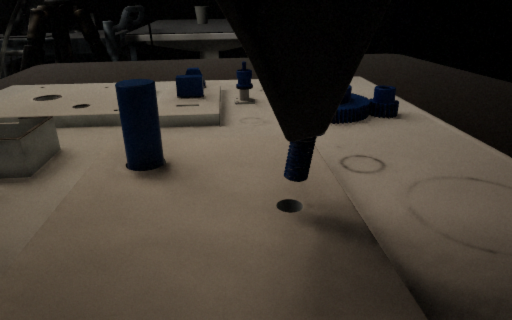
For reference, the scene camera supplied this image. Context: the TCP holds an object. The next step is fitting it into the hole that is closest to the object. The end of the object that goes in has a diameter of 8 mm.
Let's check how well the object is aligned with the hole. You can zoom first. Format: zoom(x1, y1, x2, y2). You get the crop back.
zoom(230, 110, 350, 230)
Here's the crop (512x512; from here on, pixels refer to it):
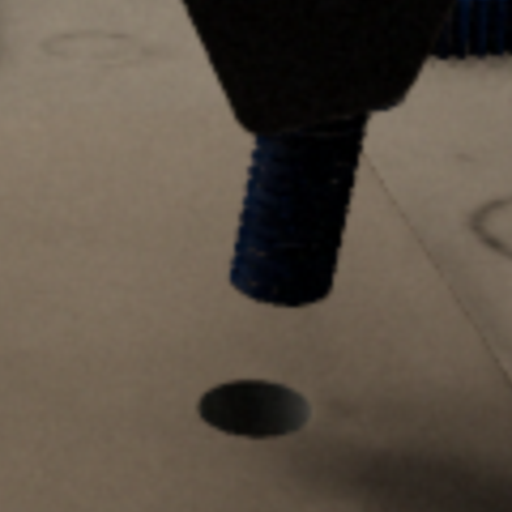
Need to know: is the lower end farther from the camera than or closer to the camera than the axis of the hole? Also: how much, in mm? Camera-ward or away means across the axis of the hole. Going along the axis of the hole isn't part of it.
closer, 2.2 mm
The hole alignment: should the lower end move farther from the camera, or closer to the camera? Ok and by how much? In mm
farther, 2.2 mm
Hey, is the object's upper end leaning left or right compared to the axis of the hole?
right
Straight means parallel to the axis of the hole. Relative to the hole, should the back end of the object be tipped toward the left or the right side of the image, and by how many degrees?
Toward the left side, 8 degrees
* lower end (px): (279, 283)
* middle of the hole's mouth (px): (255, 407)
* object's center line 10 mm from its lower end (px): (303, 168)
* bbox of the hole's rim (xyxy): [199, 380, 311, 435]
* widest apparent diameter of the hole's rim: 112 px
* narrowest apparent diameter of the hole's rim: 56 px
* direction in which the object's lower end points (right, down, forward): [-0.13, 0.89, 0.44]
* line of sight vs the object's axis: 63 deg
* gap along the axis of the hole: 12.5 mm
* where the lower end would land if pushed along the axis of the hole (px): (274, 421)
